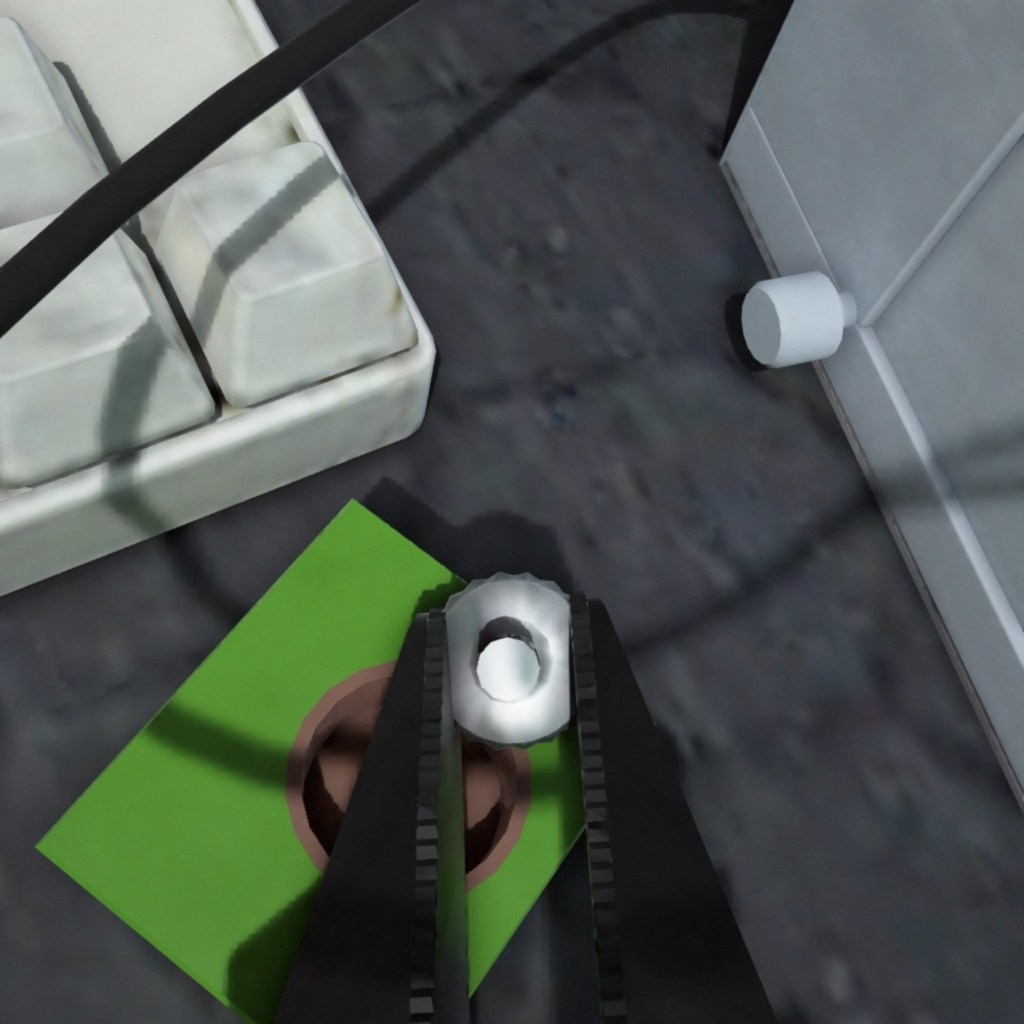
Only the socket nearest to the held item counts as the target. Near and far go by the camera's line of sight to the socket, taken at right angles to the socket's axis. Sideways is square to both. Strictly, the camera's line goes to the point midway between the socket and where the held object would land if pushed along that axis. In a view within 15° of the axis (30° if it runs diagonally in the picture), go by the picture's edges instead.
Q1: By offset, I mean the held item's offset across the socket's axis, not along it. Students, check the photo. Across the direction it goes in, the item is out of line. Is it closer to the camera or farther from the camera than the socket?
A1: Farther
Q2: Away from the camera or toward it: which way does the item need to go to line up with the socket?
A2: toward
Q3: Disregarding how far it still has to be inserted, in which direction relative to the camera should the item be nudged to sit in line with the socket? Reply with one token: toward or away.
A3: toward
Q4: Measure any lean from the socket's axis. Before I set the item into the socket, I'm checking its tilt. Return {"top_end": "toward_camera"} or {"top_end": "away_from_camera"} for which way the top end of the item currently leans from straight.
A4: {"top_end": "toward_camera"}
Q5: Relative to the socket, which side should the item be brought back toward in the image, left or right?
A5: Left
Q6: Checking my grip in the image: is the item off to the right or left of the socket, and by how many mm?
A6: Right, 2.8 mm
